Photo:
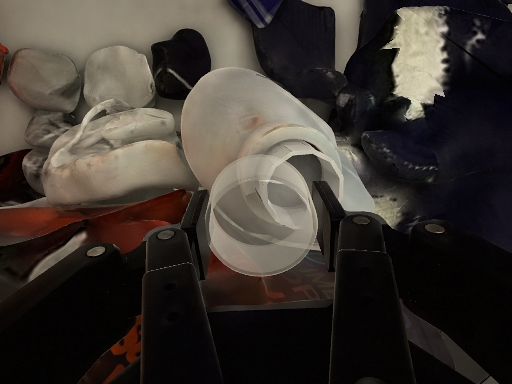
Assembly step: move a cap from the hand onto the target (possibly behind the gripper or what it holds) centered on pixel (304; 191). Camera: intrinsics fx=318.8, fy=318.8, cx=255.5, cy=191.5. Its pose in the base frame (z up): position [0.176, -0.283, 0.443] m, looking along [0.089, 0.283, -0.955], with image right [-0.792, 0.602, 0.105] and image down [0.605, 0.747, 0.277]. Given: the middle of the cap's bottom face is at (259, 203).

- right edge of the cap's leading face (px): (310, 203)
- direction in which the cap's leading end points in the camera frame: [-0.02, -0.37, 0.93]
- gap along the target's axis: 5.4 mm
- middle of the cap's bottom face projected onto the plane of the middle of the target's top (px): (258, 199)
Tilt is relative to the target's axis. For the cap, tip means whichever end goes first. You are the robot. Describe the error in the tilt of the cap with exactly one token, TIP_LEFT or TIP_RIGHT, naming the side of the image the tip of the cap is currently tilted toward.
TIP_RIGHT
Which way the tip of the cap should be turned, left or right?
It should be turned to the left.
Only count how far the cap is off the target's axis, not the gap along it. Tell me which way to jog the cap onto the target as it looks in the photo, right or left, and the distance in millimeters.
Right, 21.8 millimeters
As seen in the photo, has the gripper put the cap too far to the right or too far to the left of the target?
It has put it too far to the left.
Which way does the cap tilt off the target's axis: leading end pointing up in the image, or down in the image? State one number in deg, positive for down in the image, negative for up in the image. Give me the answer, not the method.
-5
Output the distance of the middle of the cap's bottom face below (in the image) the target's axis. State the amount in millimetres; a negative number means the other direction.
+3.7
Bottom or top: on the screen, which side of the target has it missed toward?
bottom
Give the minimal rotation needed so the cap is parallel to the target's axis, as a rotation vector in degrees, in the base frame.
[1, -7, 0]
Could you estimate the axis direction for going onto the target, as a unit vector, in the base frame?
[0.00, 0.00, -1.00]
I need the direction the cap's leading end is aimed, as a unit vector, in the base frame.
[-0.12, -0.02, -0.99]
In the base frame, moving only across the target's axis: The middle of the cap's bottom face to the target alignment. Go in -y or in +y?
+y
